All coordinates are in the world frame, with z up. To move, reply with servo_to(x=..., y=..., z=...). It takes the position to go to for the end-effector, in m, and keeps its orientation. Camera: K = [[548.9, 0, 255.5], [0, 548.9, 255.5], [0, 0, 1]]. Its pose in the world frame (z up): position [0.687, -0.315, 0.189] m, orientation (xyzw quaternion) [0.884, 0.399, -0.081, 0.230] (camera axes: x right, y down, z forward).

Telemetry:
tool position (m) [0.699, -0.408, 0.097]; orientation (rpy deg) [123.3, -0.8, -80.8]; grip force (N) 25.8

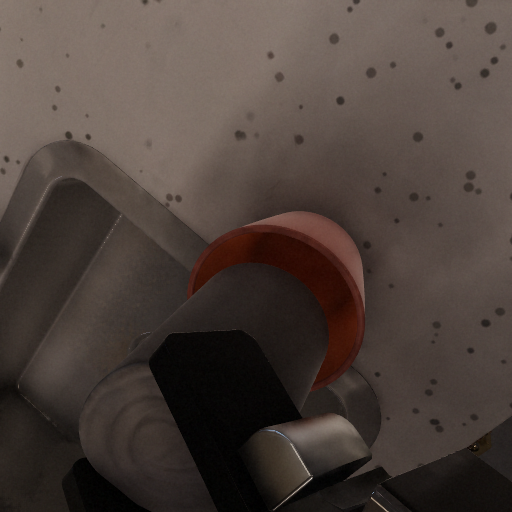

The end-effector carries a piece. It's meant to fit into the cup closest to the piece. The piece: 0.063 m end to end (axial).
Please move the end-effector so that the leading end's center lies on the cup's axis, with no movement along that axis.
servo_to(x=0.699, y=-0.405, z=0.097)
